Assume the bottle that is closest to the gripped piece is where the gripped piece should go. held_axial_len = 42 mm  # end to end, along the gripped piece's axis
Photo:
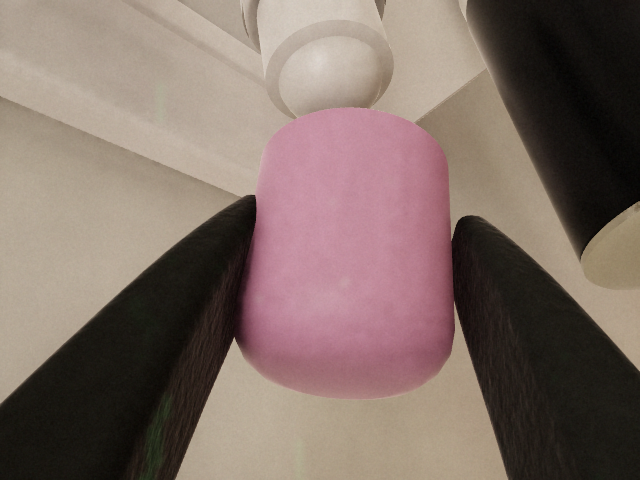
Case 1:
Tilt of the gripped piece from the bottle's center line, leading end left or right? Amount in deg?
Right, 13.3 degrees
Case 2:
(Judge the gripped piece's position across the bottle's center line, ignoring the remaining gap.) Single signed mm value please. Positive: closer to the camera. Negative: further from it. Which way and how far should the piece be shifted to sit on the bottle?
-3
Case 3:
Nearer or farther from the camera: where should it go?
farther
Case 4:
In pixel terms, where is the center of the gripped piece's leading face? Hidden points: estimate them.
[353, 175]
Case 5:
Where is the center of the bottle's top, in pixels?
[338, 111]
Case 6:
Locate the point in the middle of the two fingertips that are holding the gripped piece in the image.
[348, 247]
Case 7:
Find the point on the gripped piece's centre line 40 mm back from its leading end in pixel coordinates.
[339, 373]
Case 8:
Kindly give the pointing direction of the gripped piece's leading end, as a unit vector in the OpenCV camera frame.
[0.09, -0.85, 0.52]
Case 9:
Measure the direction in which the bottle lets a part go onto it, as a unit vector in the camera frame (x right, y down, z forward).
[-0.15, -0.84, 0.53]
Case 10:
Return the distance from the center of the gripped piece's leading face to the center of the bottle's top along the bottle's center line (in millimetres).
20 mm
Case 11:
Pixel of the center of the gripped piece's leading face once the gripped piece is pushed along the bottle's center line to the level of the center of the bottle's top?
[336, 103]
